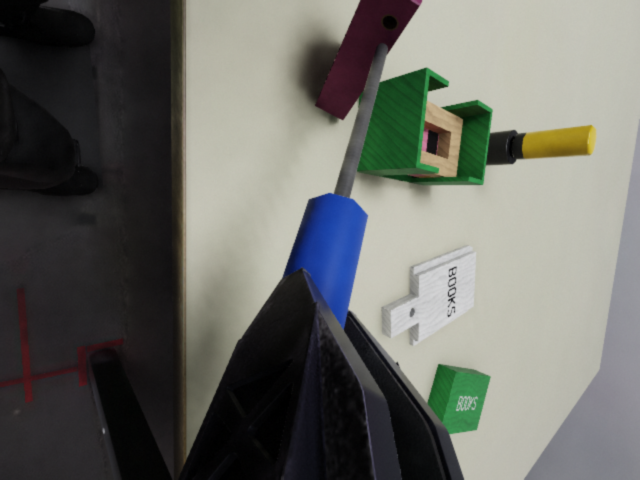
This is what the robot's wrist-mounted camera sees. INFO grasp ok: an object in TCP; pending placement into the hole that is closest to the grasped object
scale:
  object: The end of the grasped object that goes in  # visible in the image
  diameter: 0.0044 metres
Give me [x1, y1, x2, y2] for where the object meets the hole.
[310, 0, 440, 130]
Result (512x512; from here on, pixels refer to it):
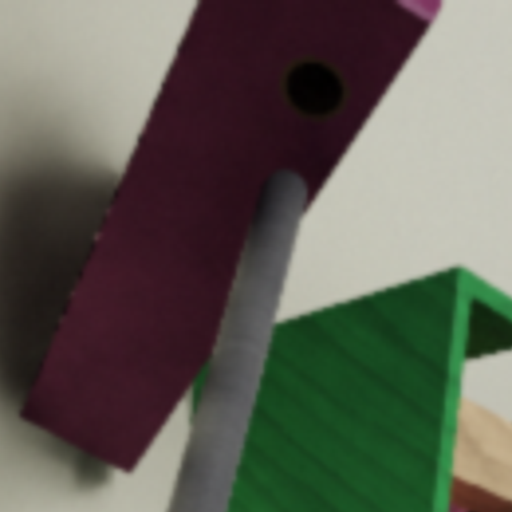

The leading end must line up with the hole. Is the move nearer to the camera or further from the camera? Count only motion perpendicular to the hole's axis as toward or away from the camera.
nearer

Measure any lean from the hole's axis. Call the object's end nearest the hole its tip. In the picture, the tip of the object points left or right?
left

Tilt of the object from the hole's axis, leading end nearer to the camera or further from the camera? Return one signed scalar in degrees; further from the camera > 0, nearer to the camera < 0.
20

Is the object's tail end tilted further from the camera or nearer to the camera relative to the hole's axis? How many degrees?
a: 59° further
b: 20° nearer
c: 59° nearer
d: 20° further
b
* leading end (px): (286,184)
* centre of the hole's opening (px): (314,89)
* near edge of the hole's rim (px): (323,65)
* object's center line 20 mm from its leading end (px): (252,309)
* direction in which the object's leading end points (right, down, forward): [0.24, -0.83, 0.49]
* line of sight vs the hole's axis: 45°
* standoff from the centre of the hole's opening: 1.5 mm
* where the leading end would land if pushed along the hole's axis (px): (291,171)
